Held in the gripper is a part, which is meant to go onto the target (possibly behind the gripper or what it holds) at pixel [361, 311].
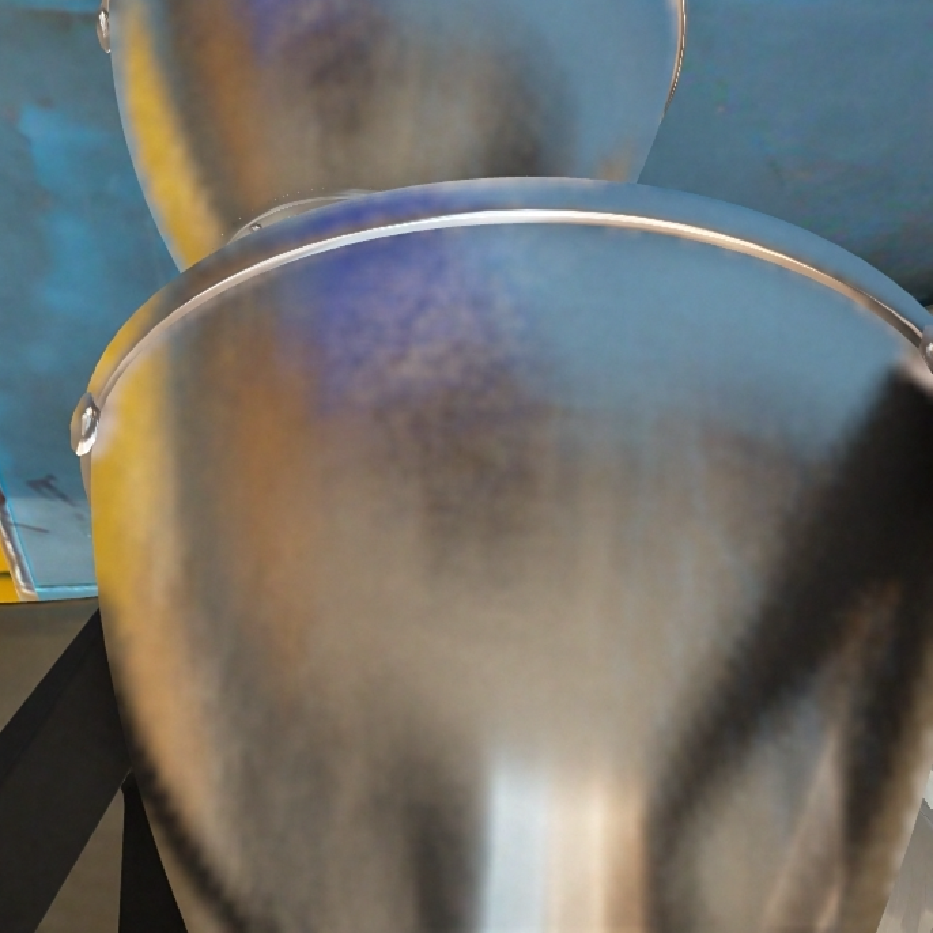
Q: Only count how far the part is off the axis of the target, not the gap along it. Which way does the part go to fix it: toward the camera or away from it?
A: Away from the camera, 8.6 mm.

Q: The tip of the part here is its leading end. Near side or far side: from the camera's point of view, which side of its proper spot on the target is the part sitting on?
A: Near side

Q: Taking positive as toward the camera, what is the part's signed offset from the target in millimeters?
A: +8.6 mm

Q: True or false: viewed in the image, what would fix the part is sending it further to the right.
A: False
